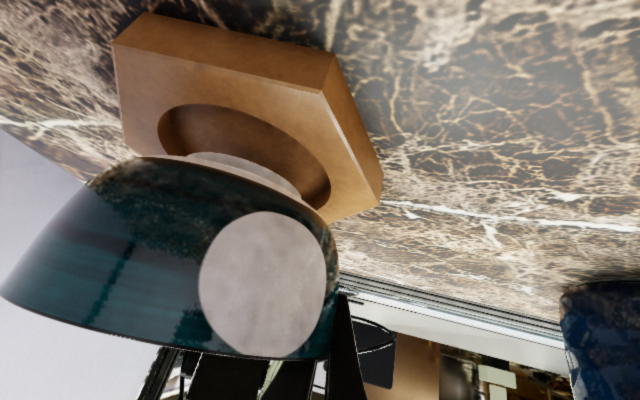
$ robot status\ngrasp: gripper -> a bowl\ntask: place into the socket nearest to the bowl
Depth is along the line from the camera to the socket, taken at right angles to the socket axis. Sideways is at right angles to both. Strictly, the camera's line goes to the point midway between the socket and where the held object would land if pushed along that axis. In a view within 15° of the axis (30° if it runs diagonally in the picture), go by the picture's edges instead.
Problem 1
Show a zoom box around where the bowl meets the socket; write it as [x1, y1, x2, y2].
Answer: [70, 10, 460, 400]
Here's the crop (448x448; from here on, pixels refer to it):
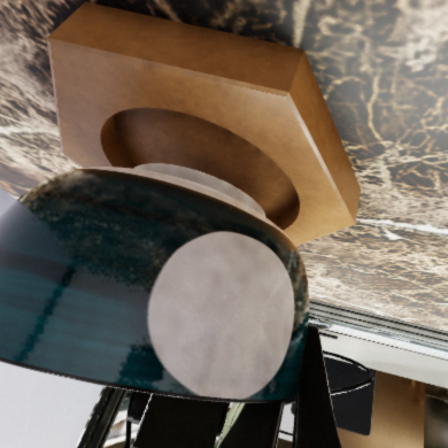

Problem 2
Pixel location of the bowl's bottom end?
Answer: (201, 201)

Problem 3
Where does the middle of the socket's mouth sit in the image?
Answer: (204, 188)

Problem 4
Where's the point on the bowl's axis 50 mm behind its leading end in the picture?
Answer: (157, 318)

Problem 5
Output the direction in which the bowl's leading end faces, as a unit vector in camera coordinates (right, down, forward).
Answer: [0.22, -0.90, 0.37]

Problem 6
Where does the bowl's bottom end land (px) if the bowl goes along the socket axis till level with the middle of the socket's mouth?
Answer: (204, 194)

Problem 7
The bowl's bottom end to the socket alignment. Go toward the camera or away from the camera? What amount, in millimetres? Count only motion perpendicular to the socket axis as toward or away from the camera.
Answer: toward, 4.8 mm

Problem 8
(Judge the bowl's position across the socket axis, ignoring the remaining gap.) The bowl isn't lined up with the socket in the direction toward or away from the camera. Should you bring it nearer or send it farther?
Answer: Nearer

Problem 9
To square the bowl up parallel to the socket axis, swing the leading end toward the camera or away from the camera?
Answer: away

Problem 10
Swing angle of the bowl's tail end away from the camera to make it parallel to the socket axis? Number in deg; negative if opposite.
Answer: -5

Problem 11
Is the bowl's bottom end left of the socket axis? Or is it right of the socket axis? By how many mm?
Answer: right, 1.1 mm

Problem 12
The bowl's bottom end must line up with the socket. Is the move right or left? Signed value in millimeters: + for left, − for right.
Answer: 1.1

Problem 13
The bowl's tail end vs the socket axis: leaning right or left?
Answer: right

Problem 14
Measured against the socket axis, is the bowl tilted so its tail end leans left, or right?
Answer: right
